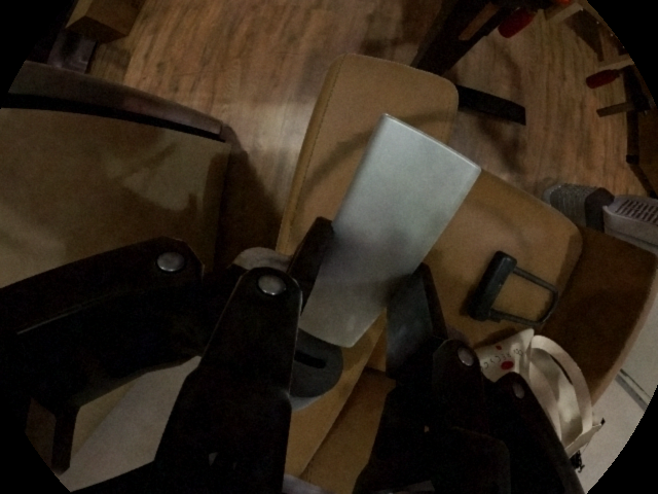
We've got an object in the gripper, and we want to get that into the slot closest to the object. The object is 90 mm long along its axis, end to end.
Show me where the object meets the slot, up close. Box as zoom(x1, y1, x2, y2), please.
zoom(210, 60, 560, 410)
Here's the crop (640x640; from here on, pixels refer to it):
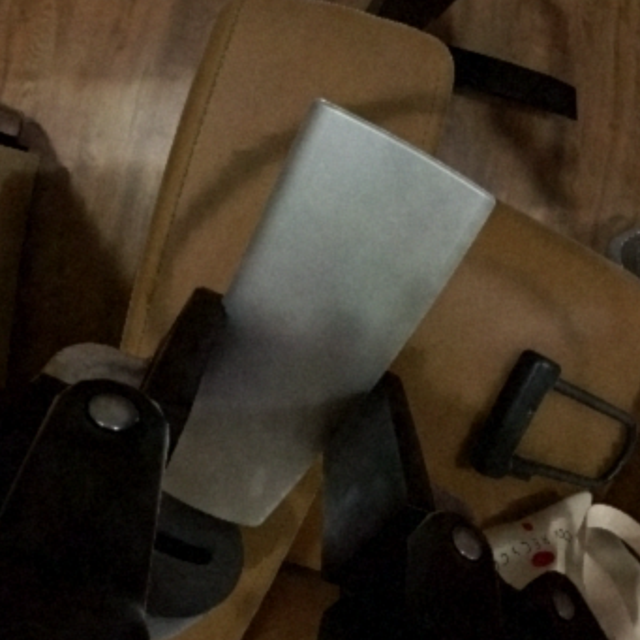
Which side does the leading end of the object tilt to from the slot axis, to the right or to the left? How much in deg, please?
1.5° right
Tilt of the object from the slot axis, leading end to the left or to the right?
Right
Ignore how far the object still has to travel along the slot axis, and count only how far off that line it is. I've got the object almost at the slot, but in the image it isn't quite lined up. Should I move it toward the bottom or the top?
top
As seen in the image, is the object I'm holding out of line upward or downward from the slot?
downward
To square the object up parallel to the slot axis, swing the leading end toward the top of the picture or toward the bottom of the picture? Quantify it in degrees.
1.5° up
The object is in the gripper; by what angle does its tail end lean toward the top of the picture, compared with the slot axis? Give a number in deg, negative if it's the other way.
1.5
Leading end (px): [205, 496]
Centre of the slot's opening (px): [165, 536]
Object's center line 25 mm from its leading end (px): [243, 436]
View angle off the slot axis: 30.1°
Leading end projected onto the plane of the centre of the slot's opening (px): [169, 544]
